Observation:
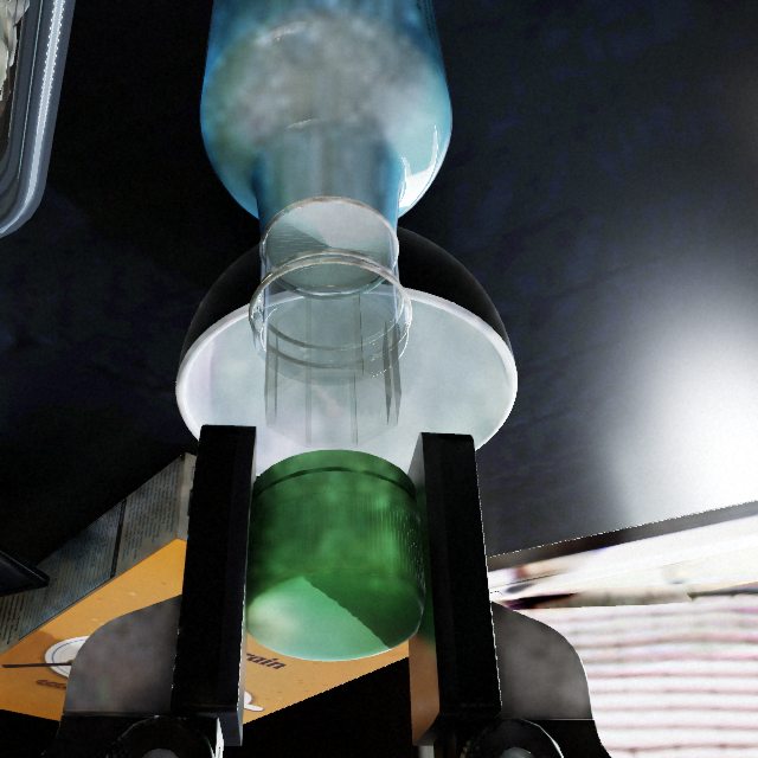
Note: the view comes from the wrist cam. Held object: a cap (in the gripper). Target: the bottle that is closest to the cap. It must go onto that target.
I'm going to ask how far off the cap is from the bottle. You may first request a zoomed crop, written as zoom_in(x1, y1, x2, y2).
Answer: zoom_in(180, 310, 590, 720)
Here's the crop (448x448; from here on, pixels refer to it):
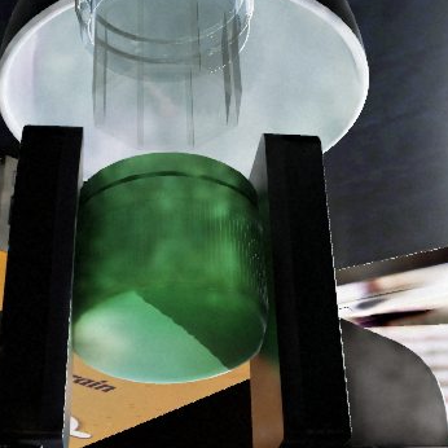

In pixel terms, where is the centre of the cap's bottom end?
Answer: x=167, y=211

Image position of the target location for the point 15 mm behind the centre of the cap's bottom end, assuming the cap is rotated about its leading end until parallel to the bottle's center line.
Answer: x=169, y=318

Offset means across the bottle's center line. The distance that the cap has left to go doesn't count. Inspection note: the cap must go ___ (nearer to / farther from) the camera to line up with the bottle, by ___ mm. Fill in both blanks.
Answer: Nearer to, 9.4 mm

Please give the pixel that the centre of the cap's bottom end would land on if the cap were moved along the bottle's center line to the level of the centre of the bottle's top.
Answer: x=166, y=148

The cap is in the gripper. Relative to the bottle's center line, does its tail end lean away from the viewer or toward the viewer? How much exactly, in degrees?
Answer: toward, 8°

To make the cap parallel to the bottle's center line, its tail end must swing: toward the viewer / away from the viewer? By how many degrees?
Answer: away, 8°

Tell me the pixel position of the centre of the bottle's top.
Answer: x=167, y=110

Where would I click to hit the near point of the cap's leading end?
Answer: x=165, y=150

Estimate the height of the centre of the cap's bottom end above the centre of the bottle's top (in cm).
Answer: 0.99 cm

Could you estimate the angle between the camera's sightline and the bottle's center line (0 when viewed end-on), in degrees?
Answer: 55°

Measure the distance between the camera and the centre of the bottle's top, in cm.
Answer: 12.1 cm

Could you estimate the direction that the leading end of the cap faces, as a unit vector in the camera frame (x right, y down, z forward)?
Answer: [-0.05, -0.70, 0.71]
